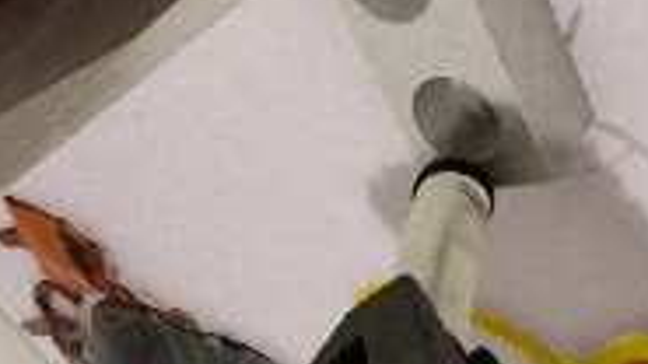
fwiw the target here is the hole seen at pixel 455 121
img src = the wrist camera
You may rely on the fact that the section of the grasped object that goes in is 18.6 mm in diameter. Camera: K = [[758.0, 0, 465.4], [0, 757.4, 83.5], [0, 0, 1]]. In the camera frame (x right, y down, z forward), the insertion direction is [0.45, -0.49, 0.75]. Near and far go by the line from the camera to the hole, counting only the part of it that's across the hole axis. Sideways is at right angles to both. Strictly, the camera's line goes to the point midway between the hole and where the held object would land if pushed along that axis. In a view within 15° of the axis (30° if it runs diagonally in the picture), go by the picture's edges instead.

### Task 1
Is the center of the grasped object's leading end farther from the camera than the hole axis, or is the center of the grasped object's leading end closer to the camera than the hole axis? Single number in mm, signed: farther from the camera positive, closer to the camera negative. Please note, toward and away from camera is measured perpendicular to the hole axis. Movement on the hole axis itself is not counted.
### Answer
12

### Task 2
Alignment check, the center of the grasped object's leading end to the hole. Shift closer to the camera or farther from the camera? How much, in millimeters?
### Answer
12 mm closer

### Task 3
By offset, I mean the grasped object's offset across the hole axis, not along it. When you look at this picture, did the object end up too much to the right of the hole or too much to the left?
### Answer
right

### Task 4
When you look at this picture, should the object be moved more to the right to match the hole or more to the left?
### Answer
left

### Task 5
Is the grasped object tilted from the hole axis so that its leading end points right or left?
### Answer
Left

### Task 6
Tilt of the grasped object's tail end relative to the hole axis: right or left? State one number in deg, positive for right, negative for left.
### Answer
15

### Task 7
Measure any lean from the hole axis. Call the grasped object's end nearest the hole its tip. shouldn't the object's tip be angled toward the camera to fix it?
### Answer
yes

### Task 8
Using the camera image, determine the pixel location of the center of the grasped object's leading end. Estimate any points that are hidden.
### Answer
[455, 190]

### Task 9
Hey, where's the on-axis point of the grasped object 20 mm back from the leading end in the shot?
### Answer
[442, 248]

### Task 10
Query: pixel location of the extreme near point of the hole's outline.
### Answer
[479, 90]

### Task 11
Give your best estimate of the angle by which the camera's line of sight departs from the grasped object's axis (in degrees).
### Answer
37

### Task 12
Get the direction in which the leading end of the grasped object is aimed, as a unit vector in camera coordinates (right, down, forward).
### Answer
[0.12, -0.48, 0.87]

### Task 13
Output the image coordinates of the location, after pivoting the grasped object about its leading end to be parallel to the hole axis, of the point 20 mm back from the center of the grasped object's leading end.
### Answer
[410, 247]

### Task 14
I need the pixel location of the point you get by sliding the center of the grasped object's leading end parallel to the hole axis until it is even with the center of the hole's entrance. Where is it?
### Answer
[466, 176]

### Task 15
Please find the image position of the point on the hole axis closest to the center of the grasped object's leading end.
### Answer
[444, 134]
